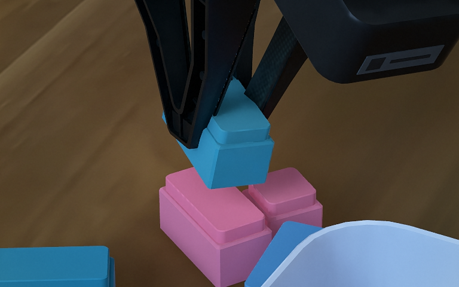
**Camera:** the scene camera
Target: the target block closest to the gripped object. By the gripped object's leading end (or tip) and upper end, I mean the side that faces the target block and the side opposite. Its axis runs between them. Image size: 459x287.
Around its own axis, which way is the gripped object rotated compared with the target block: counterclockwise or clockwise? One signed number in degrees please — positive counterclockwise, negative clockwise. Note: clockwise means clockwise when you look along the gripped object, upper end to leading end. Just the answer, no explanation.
-5.9
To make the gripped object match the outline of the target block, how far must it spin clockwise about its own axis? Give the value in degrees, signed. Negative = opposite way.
-5.9
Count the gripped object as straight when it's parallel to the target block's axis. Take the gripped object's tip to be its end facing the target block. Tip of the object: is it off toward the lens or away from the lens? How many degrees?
Away from the lens, 2.4°
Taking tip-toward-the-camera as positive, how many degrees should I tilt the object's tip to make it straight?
2.4 degrees
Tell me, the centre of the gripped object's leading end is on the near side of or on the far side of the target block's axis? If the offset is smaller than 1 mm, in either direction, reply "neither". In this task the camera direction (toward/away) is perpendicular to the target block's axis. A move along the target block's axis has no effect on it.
far side
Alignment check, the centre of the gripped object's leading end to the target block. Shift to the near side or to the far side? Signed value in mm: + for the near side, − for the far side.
7
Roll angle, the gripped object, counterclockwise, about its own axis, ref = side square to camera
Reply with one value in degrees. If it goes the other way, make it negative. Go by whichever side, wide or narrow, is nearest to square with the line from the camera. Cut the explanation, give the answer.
29.5
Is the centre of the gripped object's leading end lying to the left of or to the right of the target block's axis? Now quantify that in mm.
0 mm
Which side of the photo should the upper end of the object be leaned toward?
The left.
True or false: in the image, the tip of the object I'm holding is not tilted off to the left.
False
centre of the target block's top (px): (214,195)
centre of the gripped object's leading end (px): (212,149)
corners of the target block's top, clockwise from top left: (162,175), (210,160), (268,217), (219,233)
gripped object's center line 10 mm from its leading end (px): (218,123)
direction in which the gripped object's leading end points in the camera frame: [-0.17, 0.81, 0.55]
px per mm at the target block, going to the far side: 1.7
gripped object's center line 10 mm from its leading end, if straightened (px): (212,122)
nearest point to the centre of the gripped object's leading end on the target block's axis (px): (214,160)
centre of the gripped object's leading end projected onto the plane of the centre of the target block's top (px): (213,184)
